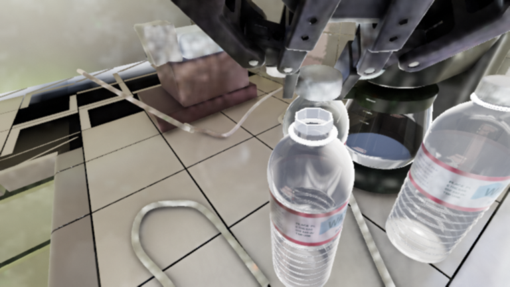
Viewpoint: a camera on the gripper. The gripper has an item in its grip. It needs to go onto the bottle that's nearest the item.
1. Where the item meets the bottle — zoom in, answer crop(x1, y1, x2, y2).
crop(270, 50, 370, 150)
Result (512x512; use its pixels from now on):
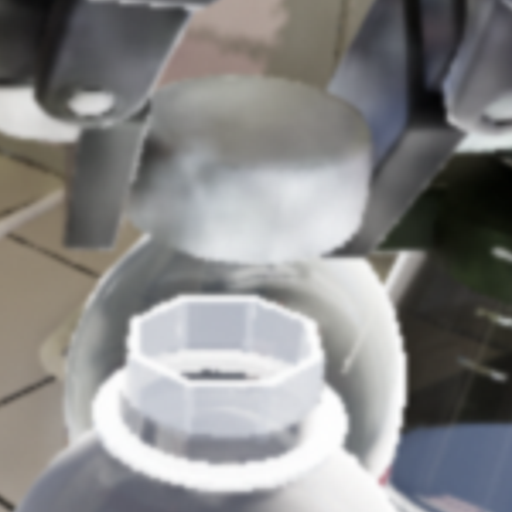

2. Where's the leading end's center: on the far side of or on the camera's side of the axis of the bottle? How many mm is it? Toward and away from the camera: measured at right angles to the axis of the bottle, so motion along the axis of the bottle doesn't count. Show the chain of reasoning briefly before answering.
Leading end at (236, 204), bottle at (223, 337)
Gap along the axis ≈ 11.8 mm
Pushed straight on, it lands at (228, 288)
Its miss has a component of 49.5 px away from the camera
Scale that way ≈ 3.71 px/mm
Offset = 49.5 / 3.71 = 13.3 mm
So: 13.3 mm to the far side

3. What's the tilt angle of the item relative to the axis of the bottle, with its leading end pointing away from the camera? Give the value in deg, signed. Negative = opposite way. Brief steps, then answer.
Leading end at (236, 204)
10 mm back along its center line: (251, 129)
If it were straight, that would be at (243, 126)
The difference has a component of 2.2 px towards the camera
At about 2.9 px/mm, that's 2.2 / 2.9 = 0.8 mm
Its top leans asin(0.8 / 10) = 5° that way, so its leading end points away from the camera
So: 5

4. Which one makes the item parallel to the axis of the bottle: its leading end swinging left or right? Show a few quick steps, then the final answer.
Leading end at (236, 204)
10 mm back along its center line: (251, 129)
If it were straight, that would be at (243, 126)
The difference has a component of 7.9 px right
At about 8.56 px/mm, that's 7.9 / 8.56 = 0.9 mm
Its top leans asin(0.9 / 10) = 5° that way, so its leading end points left
So: right

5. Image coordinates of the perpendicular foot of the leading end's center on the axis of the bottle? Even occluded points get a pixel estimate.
(230, 249)
